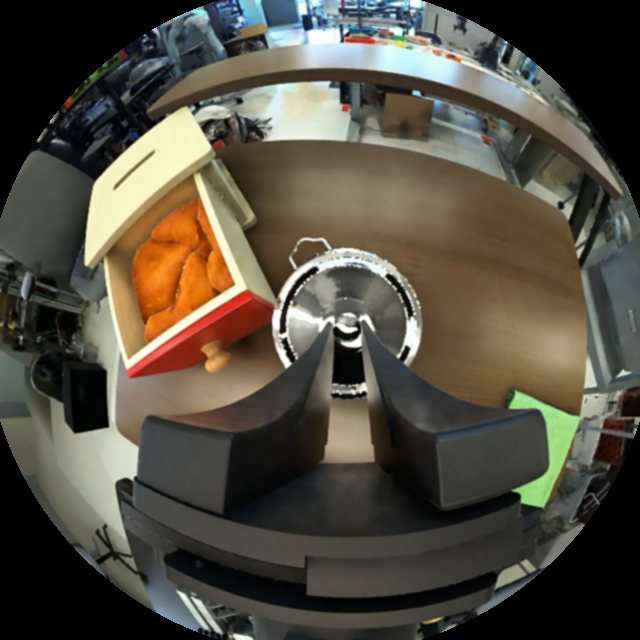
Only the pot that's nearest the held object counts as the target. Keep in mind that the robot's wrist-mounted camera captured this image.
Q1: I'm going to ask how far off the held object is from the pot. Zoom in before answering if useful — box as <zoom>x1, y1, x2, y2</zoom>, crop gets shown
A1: <zoom>200, 130, 500, 430</zoom>
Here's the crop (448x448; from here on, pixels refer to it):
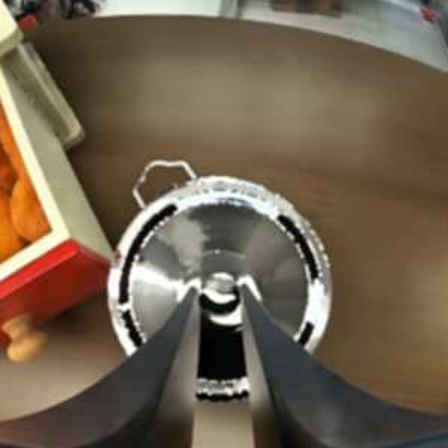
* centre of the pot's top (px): [214, 264]
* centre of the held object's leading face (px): [219, 293]
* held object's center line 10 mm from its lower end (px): [219, 295]
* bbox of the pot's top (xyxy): [118, 176, 309, 364]
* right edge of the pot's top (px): [310, 263]
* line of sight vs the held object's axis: 5°
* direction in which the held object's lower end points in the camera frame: [0.13, -0.05, 0.99]
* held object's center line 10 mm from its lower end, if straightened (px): [220, 289]
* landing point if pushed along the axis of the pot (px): [218, 300]
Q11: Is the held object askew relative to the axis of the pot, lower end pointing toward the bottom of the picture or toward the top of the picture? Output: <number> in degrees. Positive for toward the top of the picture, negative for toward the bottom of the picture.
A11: 13
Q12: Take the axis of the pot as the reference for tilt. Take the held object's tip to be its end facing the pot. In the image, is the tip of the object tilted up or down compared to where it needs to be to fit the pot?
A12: up
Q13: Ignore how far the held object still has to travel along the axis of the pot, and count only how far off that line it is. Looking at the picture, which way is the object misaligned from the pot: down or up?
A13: Down
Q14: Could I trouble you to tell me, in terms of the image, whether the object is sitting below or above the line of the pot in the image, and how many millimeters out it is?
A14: Below, 18.1 mm
